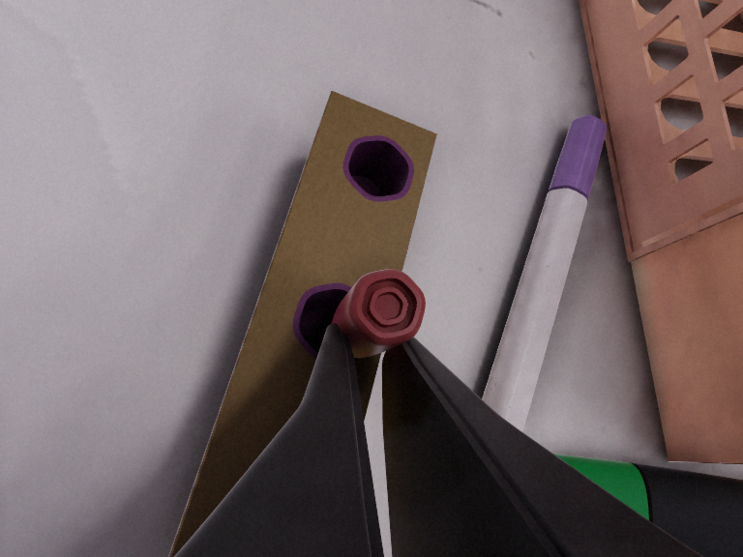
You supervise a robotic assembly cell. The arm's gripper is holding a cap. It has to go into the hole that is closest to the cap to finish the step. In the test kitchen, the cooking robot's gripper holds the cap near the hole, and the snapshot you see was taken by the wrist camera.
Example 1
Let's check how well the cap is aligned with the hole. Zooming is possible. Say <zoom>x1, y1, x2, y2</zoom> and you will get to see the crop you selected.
<zoom>240, 210, 470, 440</zoom>
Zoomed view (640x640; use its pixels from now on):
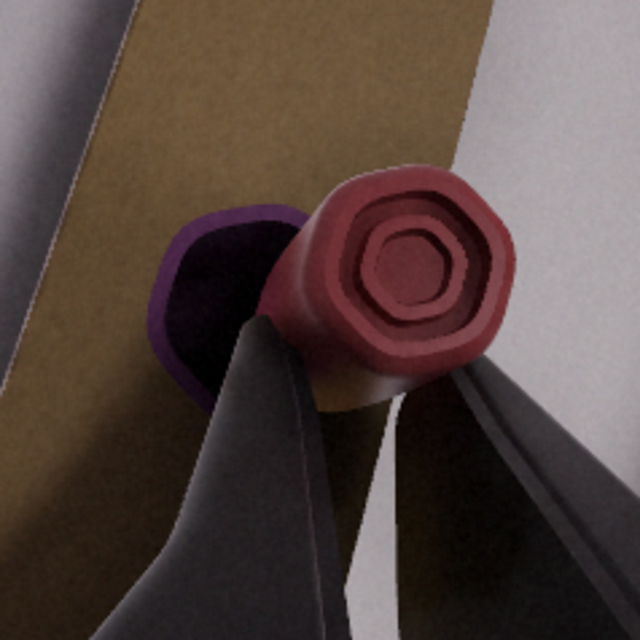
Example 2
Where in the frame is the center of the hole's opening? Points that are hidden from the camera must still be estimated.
(262, 313)
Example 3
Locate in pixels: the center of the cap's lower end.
(338, 325)
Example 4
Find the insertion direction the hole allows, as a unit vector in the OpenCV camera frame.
[-0.28, 0.28, 0.92]
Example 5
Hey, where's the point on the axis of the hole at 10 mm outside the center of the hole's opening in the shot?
(294, 282)
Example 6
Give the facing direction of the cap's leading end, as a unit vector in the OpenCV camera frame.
[-0.15, 0.19, 0.97]
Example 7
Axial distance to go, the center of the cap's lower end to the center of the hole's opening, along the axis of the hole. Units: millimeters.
2.4 mm
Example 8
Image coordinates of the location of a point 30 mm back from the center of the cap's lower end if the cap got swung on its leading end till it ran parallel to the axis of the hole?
(483, 217)
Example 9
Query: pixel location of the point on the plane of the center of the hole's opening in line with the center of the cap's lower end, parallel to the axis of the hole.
(330, 332)
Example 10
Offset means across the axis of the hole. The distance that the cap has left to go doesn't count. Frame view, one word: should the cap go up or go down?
up
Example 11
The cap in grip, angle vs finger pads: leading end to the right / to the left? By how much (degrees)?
right, 1°
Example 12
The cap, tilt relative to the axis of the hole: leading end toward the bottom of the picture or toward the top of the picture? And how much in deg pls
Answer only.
up, 6°
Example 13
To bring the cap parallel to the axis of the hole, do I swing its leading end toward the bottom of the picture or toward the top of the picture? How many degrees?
down, 6°
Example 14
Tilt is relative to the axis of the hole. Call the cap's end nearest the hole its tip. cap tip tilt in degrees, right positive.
7
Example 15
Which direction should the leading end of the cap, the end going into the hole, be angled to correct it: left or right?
left
